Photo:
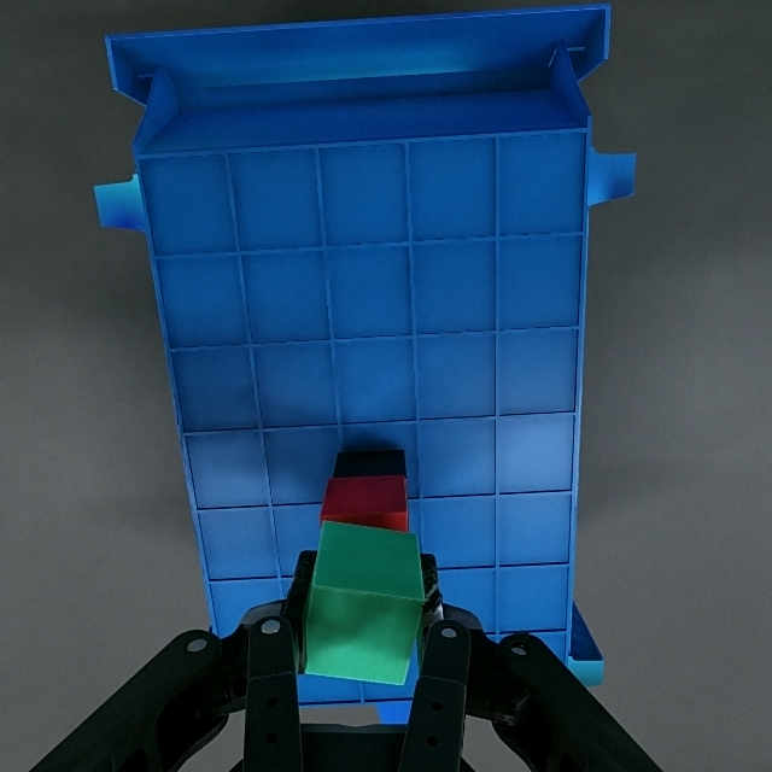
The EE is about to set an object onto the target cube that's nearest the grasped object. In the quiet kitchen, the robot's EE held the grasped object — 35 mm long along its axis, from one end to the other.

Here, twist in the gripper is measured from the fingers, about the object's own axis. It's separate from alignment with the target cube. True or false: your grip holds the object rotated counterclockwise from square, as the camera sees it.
False

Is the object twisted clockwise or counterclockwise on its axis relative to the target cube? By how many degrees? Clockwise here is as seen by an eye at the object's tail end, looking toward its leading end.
13 deg clockwise

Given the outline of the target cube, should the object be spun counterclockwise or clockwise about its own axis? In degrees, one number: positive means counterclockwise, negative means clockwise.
13

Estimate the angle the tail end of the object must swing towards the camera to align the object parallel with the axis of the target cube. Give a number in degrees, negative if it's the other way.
4

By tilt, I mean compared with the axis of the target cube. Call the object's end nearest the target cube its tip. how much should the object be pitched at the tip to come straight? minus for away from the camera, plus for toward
-4°

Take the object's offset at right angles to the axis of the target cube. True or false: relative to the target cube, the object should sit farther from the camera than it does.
True

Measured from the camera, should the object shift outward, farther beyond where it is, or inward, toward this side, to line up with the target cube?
Outward

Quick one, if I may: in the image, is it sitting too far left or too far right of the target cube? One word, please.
left

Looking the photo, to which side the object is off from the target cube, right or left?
Left

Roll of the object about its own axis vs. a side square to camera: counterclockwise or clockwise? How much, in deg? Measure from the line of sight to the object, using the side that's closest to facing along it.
7 deg clockwise

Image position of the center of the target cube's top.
(365, 552)

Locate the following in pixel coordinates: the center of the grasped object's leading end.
(362, 565)

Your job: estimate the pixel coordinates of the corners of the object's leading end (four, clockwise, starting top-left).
(323, 519), (417, 533), (400, 608), (310, 596)

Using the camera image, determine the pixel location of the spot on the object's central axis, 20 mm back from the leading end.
(361, 603)

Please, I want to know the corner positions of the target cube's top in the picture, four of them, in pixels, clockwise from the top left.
(318, 515), (407, 511), (411, 588), (325, 592)

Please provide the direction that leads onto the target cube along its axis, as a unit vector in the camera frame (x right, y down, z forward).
[0.00, -0.27, 0.96]

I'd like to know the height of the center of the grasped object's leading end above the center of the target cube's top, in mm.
15.3

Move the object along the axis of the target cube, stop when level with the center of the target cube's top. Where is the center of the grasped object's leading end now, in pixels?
(364, 543)

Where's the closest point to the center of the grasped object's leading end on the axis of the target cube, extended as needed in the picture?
(364, 575)
